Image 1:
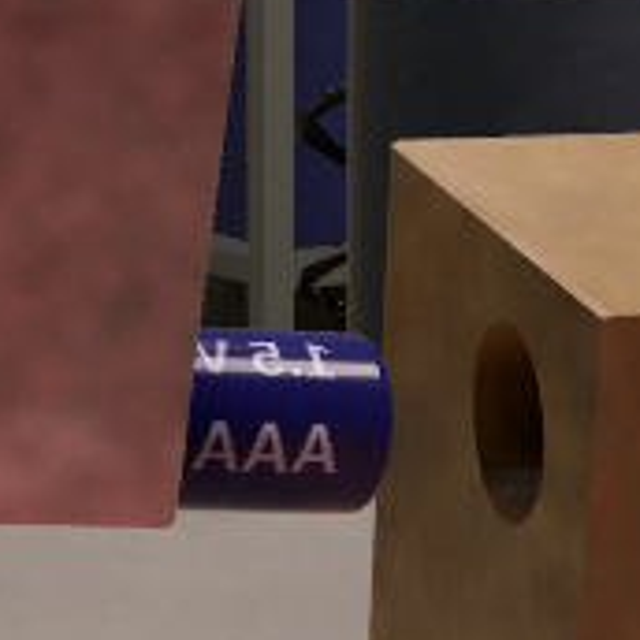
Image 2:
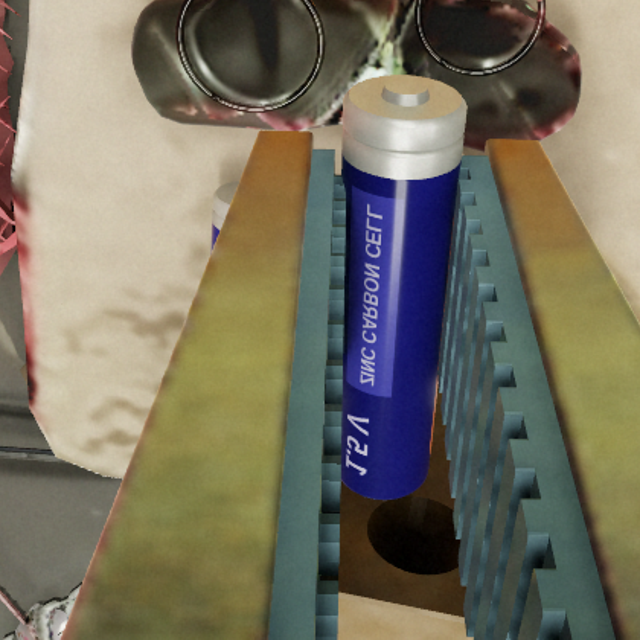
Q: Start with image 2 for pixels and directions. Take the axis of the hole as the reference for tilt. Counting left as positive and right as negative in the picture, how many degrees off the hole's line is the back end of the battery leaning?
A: 4°

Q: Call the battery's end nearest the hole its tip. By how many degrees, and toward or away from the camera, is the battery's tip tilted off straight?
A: 7 degrees, away from the camera.

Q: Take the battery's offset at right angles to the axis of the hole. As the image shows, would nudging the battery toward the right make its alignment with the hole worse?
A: No

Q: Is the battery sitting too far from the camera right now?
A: No

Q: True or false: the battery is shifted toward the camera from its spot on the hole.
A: True
